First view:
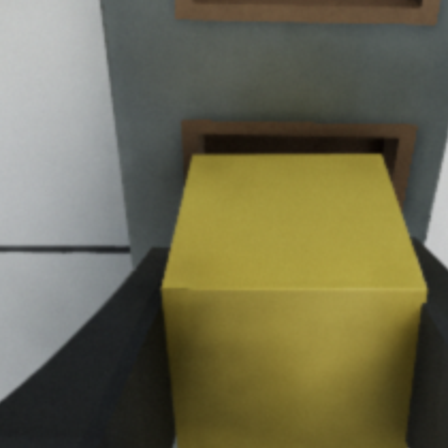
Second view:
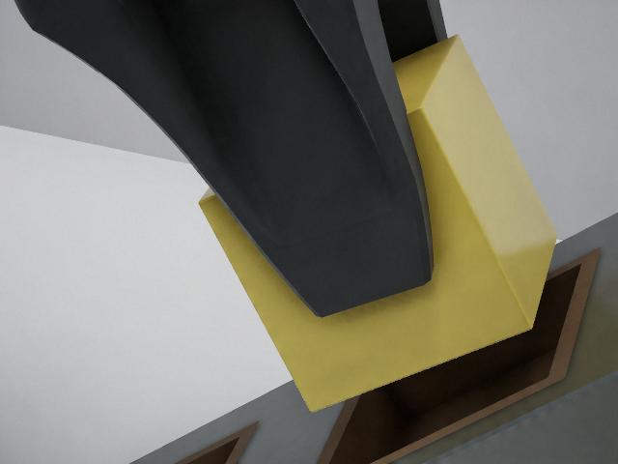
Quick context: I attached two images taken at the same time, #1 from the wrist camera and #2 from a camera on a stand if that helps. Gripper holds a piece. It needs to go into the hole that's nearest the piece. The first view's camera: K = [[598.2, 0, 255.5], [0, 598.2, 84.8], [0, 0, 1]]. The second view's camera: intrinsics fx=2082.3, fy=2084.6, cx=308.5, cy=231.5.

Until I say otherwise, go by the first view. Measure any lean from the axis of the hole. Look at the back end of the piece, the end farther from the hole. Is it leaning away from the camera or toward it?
Toward it

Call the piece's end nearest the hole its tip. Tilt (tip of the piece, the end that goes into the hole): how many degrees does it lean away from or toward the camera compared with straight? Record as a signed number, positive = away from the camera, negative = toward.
6°

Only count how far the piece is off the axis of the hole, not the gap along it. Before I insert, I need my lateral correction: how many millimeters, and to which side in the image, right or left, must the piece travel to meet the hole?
1.9 mm, right

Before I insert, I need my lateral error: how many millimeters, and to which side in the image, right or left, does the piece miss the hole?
1.9 mm, left

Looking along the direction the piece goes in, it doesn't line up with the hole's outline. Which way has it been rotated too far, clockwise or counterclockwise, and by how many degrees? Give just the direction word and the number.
counterclockwise 2

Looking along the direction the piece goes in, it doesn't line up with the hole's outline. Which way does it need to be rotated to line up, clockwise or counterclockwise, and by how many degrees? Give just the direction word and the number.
clockwise 2

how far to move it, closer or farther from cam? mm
farther, 2.2 mm

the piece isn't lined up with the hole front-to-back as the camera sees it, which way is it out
forward, toward the camera

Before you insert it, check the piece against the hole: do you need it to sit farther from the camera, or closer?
Farther
